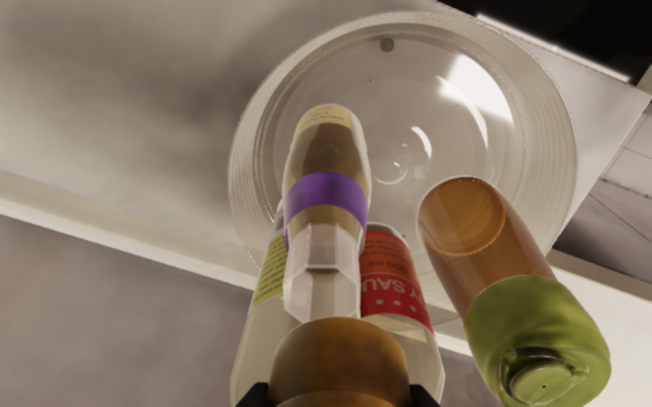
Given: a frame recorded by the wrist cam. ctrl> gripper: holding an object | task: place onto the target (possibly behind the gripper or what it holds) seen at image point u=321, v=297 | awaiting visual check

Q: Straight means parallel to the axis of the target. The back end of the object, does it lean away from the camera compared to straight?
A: Yes
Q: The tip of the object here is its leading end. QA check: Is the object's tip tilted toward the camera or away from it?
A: The tip is tilted 5° toward the camera.
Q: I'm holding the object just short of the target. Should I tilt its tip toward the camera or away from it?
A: Away from the camera.
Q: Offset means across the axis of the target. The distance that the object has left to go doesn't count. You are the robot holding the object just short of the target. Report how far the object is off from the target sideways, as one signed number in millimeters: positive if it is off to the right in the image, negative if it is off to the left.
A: +5.6 mm
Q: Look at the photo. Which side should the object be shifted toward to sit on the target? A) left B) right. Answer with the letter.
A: A
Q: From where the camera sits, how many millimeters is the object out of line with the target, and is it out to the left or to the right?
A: 5.6 mm, to the right
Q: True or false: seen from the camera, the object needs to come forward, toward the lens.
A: False
